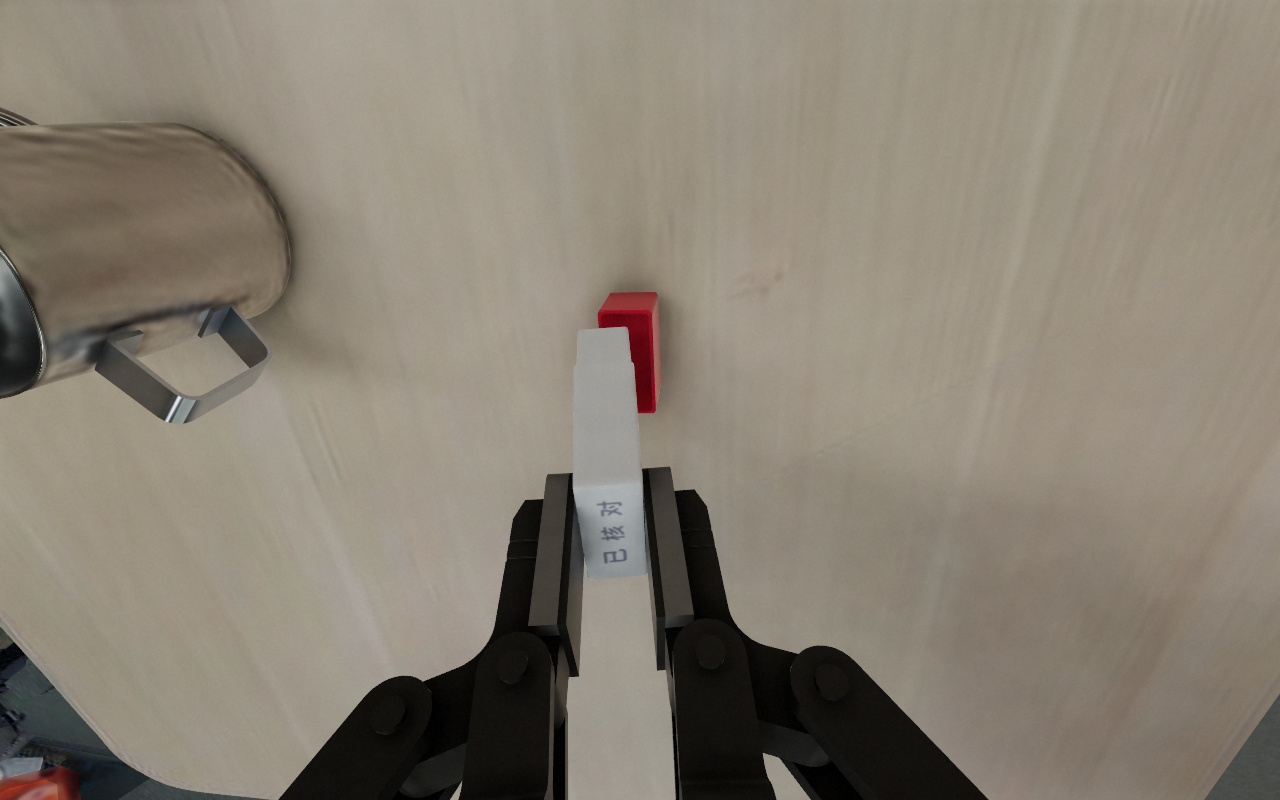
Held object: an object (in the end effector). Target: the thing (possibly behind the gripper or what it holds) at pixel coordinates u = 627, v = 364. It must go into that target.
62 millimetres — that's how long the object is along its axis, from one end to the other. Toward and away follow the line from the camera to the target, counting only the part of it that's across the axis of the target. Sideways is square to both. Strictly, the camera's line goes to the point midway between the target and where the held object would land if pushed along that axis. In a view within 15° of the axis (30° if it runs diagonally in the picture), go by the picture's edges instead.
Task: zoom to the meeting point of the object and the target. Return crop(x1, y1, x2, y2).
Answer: crop(460, 280, 820, 640)
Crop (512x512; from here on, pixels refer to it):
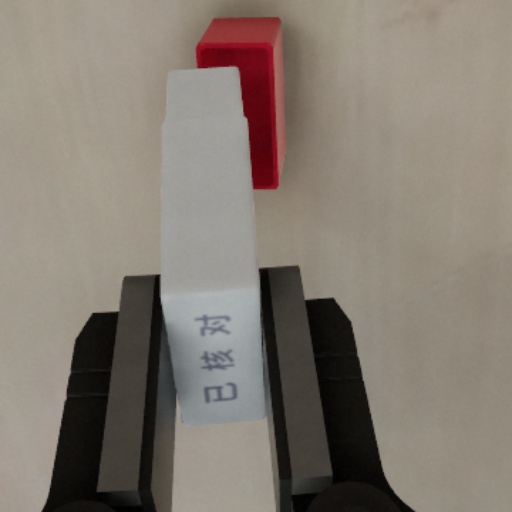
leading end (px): (209, 135)
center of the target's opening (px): (238, 119)
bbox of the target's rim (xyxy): [199, 46, 274, 186]
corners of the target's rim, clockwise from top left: (199, 47), (268, 46), (274, 186), (211, 185)
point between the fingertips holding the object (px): (217, 339)
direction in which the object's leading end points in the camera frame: [-0.07, -0.62, 0.78]
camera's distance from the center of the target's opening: 17.5 cm
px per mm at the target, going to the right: 4.3
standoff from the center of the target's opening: 9.6 mm
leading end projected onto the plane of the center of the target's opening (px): (216, 118)
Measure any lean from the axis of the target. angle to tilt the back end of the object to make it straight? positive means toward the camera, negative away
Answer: +7°
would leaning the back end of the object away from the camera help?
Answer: no
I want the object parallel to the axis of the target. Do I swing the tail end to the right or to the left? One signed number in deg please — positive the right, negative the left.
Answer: -14
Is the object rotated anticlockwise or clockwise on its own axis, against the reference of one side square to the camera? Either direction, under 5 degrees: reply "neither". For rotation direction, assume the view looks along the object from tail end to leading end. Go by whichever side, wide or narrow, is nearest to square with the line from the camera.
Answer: neither
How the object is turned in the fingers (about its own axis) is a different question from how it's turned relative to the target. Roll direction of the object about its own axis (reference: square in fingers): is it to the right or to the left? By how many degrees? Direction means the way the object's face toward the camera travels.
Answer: 0 degrees
